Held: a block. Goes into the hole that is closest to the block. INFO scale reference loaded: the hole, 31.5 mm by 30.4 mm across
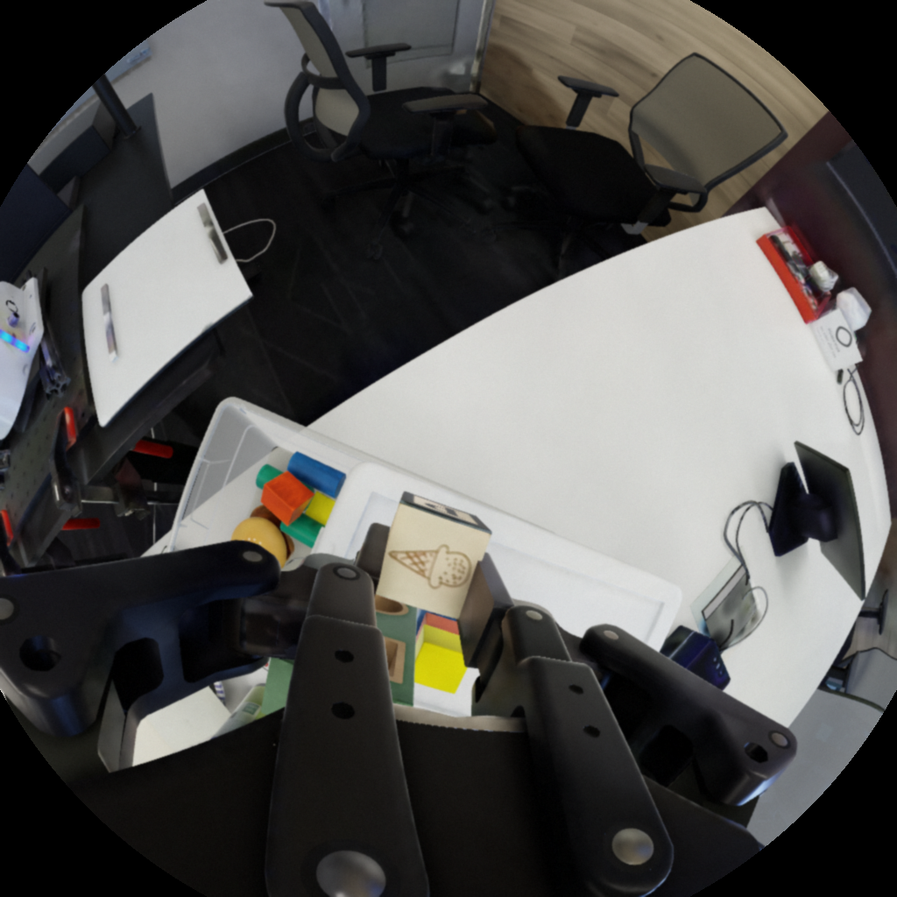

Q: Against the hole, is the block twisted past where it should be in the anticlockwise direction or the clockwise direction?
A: anticlockwise
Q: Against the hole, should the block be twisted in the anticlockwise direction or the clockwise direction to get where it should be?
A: clockwise
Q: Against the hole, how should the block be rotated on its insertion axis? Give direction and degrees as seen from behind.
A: Clockwise 3°
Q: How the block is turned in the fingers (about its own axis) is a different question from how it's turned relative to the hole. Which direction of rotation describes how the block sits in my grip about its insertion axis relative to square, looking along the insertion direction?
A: Clockwise
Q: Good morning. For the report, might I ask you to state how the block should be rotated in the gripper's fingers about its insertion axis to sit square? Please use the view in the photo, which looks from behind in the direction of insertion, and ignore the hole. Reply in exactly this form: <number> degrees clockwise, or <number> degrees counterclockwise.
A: 2 degrees counterclockwise
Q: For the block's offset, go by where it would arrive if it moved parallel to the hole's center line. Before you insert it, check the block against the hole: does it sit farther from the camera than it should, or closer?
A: Closer
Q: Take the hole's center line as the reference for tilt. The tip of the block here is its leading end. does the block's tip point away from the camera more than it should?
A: yes
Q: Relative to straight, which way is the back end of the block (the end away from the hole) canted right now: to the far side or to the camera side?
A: Camera side
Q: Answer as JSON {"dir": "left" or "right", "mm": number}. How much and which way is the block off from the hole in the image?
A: {"dir": "right", "mm": 13.6}
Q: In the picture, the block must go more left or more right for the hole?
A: More left
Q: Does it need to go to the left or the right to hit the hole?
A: left
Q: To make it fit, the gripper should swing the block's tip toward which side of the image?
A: Right
